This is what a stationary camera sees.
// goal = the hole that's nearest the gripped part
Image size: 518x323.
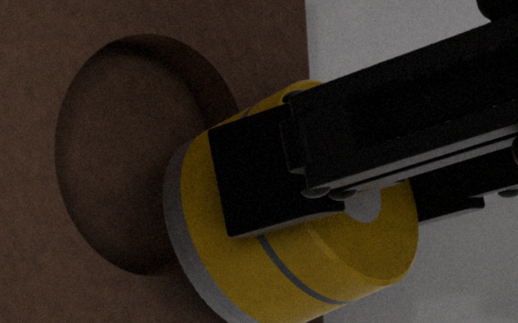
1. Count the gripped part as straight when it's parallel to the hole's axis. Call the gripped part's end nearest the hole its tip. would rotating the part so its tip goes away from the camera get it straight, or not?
yes
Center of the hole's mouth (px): (154, 154)
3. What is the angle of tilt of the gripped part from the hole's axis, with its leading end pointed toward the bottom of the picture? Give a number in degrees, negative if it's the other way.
19
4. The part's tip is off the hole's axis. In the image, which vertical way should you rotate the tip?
Up
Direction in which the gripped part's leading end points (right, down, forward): [-0.69, 0.43, 0.58]
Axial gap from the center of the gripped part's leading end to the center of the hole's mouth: 0.0083 m
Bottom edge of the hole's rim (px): (162, 276)
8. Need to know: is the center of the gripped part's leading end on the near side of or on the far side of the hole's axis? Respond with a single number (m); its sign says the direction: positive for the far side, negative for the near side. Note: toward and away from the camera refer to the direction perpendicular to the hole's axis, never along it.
0.0105
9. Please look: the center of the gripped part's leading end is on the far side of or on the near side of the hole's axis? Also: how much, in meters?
Far side, 0.0105 m
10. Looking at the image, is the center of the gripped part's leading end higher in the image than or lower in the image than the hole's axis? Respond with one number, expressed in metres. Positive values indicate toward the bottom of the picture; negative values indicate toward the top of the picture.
0.0155
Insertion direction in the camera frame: [-0.58, 0.12, 0.81]
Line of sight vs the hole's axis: 38 deg
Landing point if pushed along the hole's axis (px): (205, 236)
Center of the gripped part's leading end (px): (234, 235)
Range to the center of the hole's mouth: 34.0 cm
